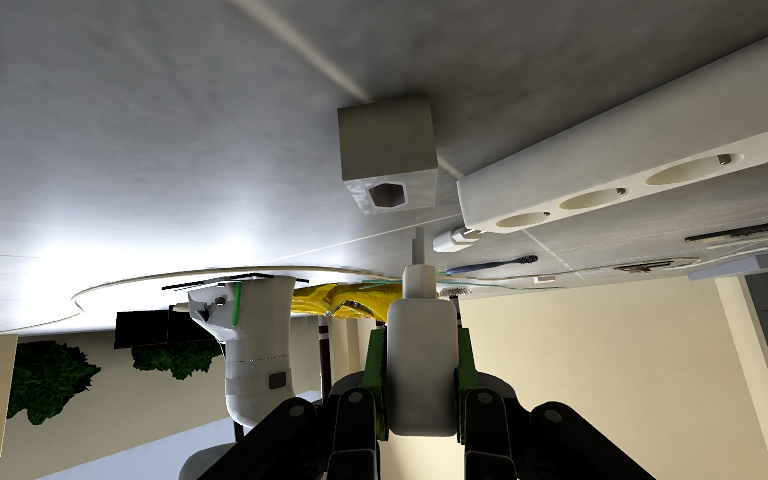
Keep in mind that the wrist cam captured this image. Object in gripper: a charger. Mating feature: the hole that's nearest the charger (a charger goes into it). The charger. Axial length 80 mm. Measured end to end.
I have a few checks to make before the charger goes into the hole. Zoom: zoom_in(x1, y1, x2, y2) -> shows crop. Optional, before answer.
zoom_in(210, 100, 590, 480)
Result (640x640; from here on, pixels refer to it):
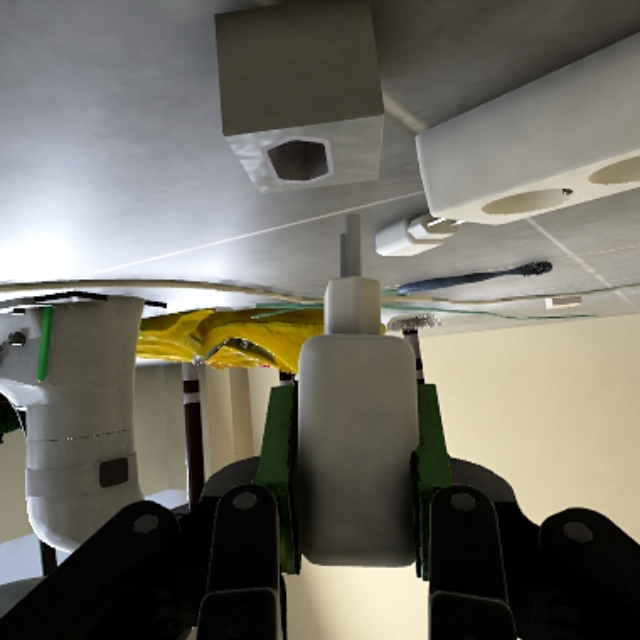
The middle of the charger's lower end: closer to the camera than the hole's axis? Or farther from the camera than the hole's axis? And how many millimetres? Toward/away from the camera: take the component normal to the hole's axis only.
Closer, 0.1 mm
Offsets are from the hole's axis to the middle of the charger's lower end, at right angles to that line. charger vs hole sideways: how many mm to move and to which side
12.1 mm, left
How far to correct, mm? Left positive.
12.1 mm
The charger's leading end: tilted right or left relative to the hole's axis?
Right
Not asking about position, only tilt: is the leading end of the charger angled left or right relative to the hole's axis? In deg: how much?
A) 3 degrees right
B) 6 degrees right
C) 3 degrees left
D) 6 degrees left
B
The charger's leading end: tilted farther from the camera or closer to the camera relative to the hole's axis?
Farther
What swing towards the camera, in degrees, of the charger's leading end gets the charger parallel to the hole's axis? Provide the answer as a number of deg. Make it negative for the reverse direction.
4
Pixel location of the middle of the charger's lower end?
[349, 225]
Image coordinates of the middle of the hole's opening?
[299, 162]
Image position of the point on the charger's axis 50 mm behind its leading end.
[351, 414]
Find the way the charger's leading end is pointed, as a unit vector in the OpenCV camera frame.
[0.02, -0.96, 0.28]
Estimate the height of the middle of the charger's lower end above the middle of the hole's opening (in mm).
20.1 mm
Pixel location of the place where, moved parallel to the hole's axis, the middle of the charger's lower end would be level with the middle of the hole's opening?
[341, 157]
